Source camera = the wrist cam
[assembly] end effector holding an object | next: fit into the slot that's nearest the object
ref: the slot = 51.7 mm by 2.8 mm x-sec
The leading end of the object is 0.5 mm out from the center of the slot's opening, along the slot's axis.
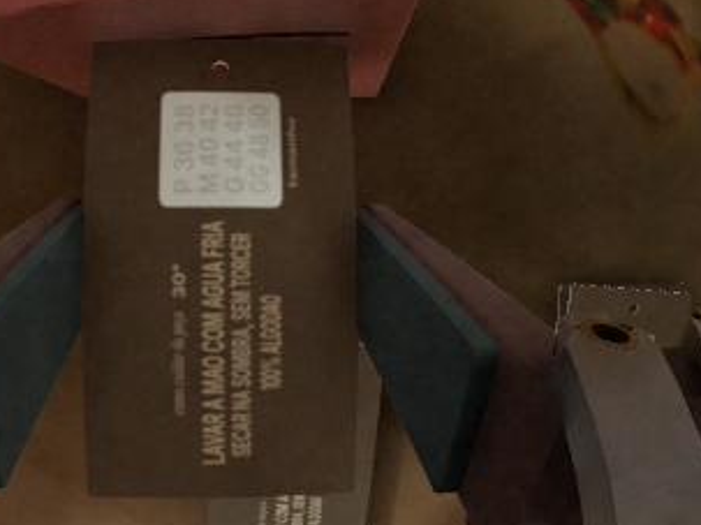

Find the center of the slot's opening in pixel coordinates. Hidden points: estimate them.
(216, 38)
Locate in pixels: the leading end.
(220, 40)
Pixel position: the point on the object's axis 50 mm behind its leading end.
(221, 297)
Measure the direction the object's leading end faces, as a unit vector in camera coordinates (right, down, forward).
[0.00, -1.00, 0.04]
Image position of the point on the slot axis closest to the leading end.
(216, 40)
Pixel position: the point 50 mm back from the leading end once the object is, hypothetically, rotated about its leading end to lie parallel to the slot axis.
(223, 294)
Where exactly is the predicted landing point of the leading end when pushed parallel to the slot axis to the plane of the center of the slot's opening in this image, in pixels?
(220, 38)
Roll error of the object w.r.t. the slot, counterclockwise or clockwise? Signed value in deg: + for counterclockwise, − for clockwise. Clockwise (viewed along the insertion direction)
-13
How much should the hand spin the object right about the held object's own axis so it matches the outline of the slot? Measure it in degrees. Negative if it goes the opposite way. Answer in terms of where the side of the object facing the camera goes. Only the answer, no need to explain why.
-13
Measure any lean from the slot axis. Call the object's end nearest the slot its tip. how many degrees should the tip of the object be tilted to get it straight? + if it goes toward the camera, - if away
+10°
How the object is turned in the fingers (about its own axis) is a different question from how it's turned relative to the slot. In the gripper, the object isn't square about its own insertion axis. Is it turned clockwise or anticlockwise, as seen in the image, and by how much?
clockwise, 2°
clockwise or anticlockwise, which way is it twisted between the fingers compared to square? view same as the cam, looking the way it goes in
clockwise
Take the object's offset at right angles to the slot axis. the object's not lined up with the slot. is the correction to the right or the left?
to the left
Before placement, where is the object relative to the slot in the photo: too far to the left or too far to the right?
It's too far to the right.
